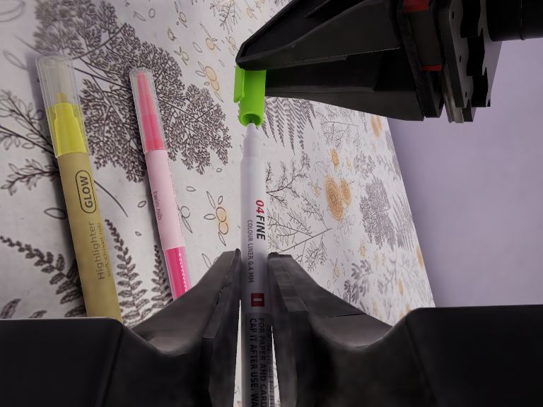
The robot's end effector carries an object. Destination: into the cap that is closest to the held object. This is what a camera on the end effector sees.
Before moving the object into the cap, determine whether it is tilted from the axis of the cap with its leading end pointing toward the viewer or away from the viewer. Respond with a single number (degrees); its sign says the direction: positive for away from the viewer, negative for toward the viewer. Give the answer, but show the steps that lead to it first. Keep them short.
Leading end at (251, 119)
50 mm back along its center line: (253, 221)
If it were straight, that would be at (244, 221)
The difference has a component of 0.8 px toward the viewer
At about 1.16 px/mm, that's 0.8 / 1.16 = 0.7 mm
Its back end leans asin(0.7 / 50) = 1° that way, so its leading end points away from the viewer
Answer: 1

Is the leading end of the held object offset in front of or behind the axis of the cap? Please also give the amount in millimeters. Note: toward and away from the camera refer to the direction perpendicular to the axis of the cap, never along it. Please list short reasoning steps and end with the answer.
Leading end at (251, 119), cap at (251, 119)
Gap along the axis ≈ 3.1 mm
Pushed straight in, it lands at (251, 113)
Its miss has a component of 6.4 px toward the viewer
Scale that way ≈ 1.48 px/mm
Offset = 6.4 / 1.48 = 4.3 mm
Answer: In front, 4.3 mm

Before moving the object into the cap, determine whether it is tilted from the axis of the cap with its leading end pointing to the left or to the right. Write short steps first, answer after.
Leading end at (251, 119)
50 mm back along its center line: (253, 221)
If it were straight, that would be at (244, 221)
The difference has a component of 8.8 px to the right
At about 2.64 px/mm, that's 8.8 / 2.64 = 3.3 mm
Its back end leans asin(3.3 / 50) = 4° that way, so its leading end points to the left
Answer: Left

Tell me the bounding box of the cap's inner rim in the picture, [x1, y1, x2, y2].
[241, 113, 260, 125]

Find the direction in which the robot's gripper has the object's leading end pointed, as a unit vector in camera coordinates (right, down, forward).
[-0.04, -0.87, 0.49]

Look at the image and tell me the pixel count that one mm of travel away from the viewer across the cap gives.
1.5
